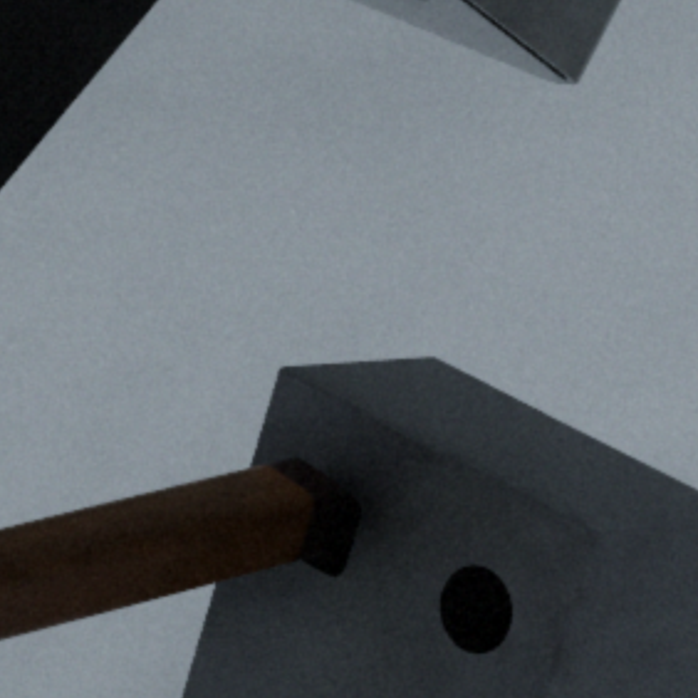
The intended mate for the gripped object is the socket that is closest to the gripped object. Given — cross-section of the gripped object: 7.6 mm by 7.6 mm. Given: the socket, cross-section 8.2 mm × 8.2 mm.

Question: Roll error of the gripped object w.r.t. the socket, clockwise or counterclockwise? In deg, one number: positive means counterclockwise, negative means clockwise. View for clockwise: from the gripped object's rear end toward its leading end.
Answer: -5
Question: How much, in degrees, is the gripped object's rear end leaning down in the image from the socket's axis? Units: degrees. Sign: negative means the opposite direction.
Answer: 5
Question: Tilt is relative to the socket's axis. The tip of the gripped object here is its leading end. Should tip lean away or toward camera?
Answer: away
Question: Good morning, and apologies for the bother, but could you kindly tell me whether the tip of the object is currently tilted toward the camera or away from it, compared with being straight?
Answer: Toward
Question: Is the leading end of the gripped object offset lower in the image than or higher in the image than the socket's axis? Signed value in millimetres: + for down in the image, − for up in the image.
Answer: -2
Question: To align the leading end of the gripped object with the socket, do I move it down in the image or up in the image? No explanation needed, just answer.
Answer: Down
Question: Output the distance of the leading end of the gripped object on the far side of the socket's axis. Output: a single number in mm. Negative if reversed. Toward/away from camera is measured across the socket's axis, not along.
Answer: -1
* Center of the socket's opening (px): [320, 525]
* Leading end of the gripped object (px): [314, 503]
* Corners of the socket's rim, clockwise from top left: [300, 468], [365, 502], [340, 582], [276, 547]
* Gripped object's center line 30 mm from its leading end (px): [94, 560]
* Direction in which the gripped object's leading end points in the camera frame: [0.64, -0.18, 0.74]
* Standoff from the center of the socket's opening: 2 mm
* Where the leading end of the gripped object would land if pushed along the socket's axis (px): [326, 502]
